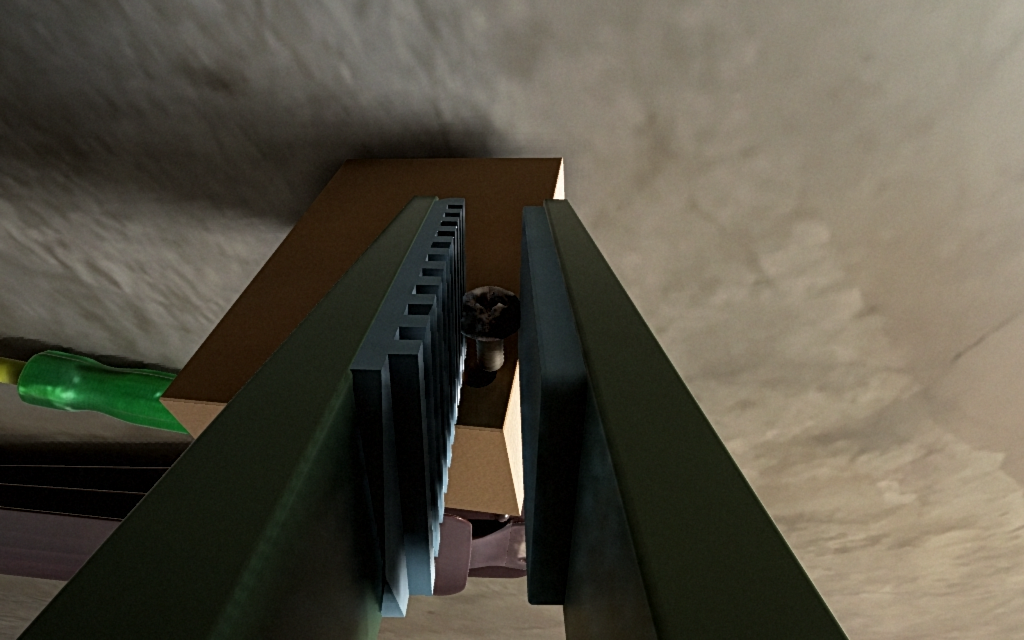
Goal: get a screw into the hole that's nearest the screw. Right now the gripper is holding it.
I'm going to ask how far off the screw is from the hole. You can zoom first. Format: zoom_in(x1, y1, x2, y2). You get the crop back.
zoom_in(430, 290, 550, 410)
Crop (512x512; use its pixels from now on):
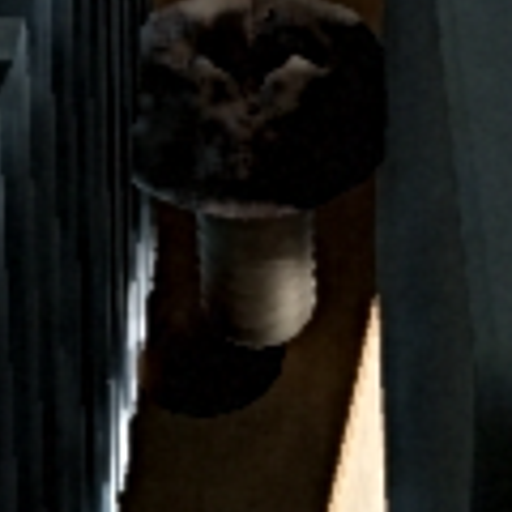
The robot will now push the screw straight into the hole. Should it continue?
No. Swing the screw's rear end 6 degrees left, pivoting on its leading end. Shift the screw 2.1 mm left. Then slide it straight in.
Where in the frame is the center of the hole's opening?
(210, 357)
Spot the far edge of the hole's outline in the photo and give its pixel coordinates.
(199, 302)
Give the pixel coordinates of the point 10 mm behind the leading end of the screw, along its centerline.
(252, 119)
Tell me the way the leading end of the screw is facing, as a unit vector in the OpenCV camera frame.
[-0.01, 0.70, 0.71]
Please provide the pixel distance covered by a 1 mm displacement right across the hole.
26.6
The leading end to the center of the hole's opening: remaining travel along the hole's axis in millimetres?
1.8 mm
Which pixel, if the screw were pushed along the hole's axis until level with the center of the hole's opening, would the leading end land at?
(264, 339)
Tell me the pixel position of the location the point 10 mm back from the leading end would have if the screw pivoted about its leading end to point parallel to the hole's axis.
(221, 118)
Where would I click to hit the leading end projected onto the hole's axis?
(203, 327)
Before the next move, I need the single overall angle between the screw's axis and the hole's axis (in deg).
6 degrees
